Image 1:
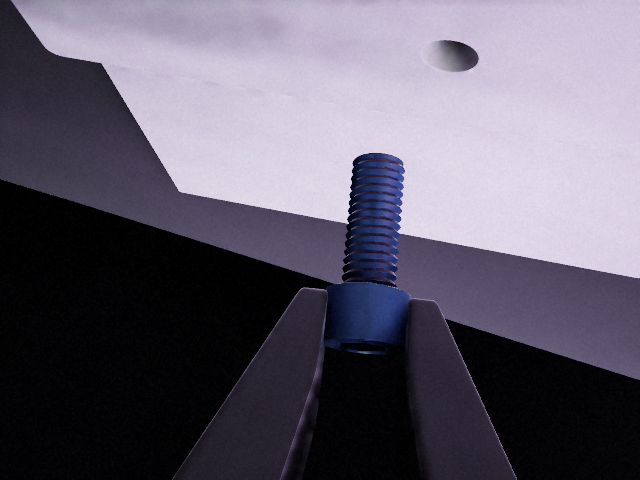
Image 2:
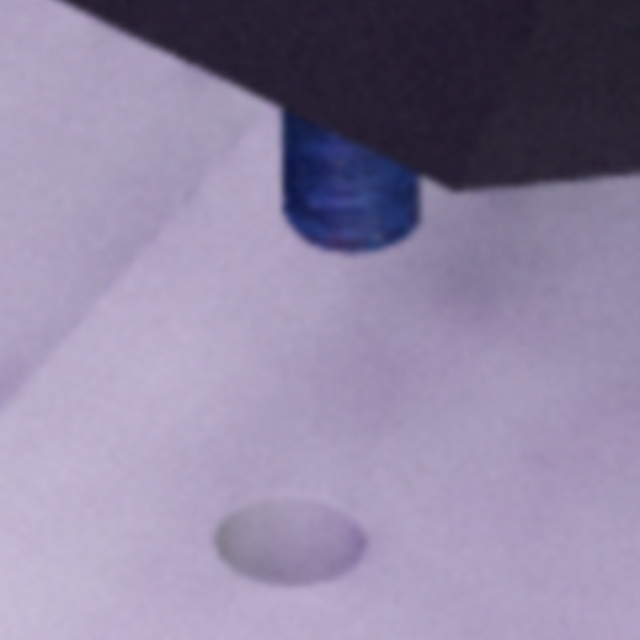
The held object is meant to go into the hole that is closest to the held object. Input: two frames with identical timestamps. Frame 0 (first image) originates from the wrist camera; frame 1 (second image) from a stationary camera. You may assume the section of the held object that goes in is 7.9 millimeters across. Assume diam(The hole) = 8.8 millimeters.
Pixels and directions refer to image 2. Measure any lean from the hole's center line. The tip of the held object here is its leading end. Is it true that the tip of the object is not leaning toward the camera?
Yes
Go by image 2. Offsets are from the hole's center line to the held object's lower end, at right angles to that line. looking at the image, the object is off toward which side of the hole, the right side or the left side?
the right side
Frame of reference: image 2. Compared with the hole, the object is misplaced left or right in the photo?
Right
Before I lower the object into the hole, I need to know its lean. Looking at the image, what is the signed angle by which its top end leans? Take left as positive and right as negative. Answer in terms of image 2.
2°
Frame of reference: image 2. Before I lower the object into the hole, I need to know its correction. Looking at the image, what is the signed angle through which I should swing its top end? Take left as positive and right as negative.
-2°
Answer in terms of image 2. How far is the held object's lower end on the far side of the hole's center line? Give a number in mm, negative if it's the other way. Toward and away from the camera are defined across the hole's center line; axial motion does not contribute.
+7
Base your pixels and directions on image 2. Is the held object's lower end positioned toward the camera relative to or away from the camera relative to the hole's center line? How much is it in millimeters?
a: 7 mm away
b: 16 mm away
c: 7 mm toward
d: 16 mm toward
a
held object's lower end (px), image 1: [378, 163]
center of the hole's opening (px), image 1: [449, 57]
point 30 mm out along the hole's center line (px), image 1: [417, 236]
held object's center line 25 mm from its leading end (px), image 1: [365, 327]
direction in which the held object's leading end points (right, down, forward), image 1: [0.10, -0.95, 0.29]
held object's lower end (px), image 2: [351, 213]
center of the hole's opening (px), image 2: [289, 538]
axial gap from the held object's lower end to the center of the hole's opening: 20 mm
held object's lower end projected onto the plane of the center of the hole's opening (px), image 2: [339, 471]
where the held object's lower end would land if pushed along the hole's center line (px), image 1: [401, 49]
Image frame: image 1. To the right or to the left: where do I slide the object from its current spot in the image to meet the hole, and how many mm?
To the right, 8 mm
